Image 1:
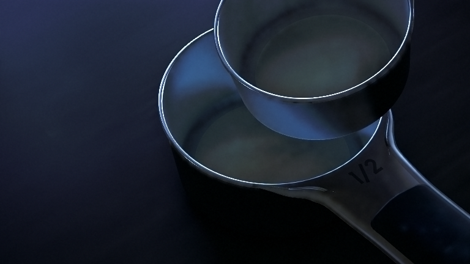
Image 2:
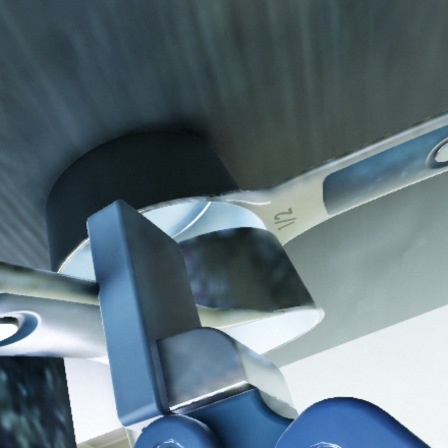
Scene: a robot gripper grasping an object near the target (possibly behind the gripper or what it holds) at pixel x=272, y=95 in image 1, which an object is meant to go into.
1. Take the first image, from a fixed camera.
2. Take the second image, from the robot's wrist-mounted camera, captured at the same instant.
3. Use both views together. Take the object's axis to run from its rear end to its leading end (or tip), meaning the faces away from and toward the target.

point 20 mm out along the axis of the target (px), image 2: x=181, y=329

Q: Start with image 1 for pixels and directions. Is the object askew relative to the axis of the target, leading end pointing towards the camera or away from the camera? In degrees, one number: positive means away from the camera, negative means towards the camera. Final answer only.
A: 7

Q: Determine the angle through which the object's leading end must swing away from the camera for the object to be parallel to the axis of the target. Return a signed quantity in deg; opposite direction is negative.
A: -7
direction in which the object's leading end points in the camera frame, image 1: [0.19, 0.54, 0.82]

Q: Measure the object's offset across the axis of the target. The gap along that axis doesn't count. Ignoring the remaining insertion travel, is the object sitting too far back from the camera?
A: Yes.

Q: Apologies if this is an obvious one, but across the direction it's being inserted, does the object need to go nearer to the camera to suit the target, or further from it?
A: nearer
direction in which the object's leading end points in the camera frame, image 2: [-0.30, -0.88, 0.37]
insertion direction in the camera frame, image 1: [0.03, 0.64, 0.77]
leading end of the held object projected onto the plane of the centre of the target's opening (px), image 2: x=176, y=245
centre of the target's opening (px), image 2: x=161, y=275

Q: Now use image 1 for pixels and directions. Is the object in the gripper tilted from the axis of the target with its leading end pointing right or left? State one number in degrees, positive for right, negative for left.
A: 9

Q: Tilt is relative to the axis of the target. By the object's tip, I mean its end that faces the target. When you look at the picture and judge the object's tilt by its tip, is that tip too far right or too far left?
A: The tip is too far right.
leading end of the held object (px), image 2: x=186, y=272
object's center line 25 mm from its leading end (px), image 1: x=312, y=19
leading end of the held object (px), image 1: x=322, y=69
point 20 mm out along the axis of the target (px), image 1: x=271, y=51
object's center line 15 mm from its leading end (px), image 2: x=205, y=319
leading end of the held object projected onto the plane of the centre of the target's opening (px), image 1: x=321, y=91

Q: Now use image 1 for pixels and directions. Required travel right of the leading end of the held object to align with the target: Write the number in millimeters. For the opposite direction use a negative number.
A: -15.8

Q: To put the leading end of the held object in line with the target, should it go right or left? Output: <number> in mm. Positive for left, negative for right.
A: 15.8

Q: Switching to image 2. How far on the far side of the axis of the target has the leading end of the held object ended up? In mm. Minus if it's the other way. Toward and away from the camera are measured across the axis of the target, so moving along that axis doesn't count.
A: -14.0
